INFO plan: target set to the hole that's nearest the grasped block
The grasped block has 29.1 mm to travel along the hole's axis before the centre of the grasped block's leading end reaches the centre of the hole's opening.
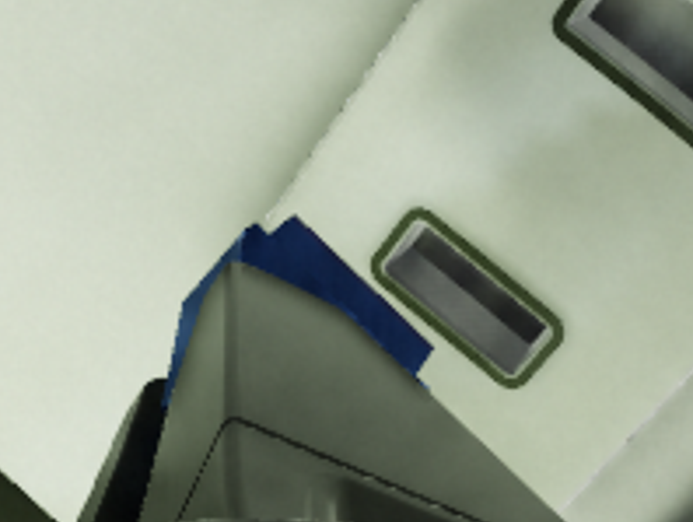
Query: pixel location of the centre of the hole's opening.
(465, 299)

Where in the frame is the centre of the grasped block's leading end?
(343, 303)

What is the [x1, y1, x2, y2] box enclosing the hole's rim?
[382, 220, 551, 377]

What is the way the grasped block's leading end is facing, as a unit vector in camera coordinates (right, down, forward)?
[0.40, -0.34, 0.85]

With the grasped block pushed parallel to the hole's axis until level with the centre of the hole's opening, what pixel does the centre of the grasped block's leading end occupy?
(430, 229)

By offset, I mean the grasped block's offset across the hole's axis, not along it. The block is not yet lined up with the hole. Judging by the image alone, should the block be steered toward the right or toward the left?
Toward the right

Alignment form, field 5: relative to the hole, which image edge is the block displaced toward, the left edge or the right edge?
Left edge

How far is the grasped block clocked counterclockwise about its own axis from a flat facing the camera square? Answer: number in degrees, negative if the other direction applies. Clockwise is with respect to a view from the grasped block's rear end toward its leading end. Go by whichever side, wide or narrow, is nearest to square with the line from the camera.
-1

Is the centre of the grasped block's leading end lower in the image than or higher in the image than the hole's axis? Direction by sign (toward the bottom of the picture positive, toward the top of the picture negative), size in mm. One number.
-8

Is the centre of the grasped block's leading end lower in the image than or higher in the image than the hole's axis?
Higher

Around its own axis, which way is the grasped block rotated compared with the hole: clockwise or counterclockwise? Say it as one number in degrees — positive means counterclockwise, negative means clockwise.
-6

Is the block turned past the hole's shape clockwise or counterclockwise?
clockwise
